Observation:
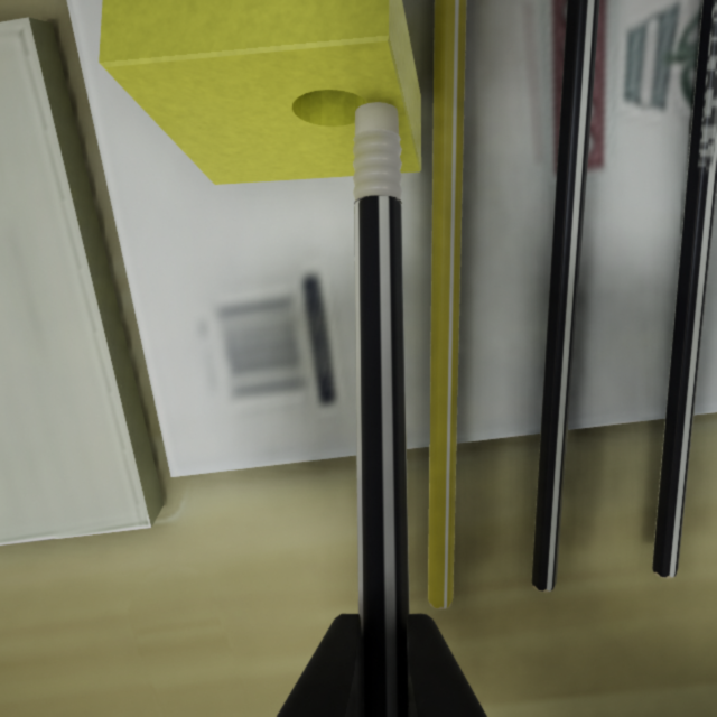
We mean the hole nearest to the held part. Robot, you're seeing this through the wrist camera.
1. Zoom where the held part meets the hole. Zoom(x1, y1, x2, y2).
zoom(200, 20, 530, 350)
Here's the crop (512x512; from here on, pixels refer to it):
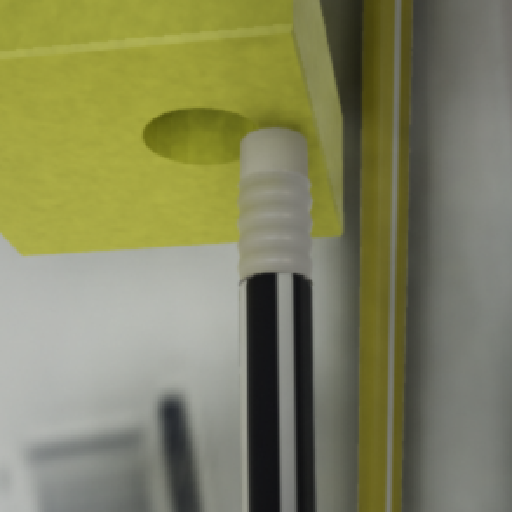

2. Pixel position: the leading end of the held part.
(273, 137)

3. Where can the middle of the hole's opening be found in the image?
(202, 137)

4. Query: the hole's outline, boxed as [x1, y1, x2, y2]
[142, 107, 262, 165]

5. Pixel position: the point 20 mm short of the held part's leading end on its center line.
(276, 332)

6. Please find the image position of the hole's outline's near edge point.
(201, 107)

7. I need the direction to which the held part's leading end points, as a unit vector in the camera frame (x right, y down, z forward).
[-0.01, -0.99, 0.15]

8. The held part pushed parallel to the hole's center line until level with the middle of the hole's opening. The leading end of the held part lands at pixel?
(273, 134)

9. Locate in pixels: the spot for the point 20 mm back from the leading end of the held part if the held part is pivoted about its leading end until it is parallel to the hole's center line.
(273, 332)

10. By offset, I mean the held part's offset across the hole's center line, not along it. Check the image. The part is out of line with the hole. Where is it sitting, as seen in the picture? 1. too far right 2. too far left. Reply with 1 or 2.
1

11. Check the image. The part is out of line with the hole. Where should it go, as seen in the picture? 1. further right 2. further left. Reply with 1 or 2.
2

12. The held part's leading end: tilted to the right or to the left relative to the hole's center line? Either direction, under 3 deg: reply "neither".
neither

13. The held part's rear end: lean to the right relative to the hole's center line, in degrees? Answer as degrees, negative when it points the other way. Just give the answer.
1
